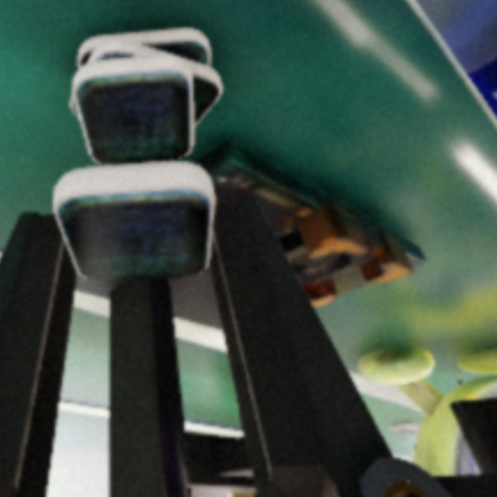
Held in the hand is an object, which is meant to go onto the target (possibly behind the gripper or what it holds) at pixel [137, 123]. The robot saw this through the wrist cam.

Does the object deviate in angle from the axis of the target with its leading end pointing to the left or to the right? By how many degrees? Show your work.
Leading end at (136, 204)
10 mm back along its center line: (138, 240)
If it were straight, that would be at (138, 240)
The difference has a component of 0.3 px to the left
At about 3.99 px/mm, that's 0.3 / 3.99 = 0.1 mm
Its rear end leans asin(0.1 / 10) = 1° that way, so its leading end points to the right
=> 1 deg right

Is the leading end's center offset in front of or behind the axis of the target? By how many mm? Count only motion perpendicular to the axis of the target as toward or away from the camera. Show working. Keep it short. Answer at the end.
Leading end at (136, 204), target at (137, 123)
Gap along the axis ≈ 30.6 mm
Pushed straight on, it lands at (132, 115)
Its miss has a component of 8.2 px toward the viewer
Scale that way ≈ 1.99 px/mm
Offset = 8.2 / 1.99 = 4.1 mm
=> 4.1 mm in front

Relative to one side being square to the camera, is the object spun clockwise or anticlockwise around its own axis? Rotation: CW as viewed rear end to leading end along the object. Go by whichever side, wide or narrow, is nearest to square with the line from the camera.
Anticlockwise

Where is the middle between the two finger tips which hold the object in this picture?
(139, 240)

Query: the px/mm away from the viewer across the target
2.0

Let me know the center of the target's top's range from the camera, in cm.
14.4 cm
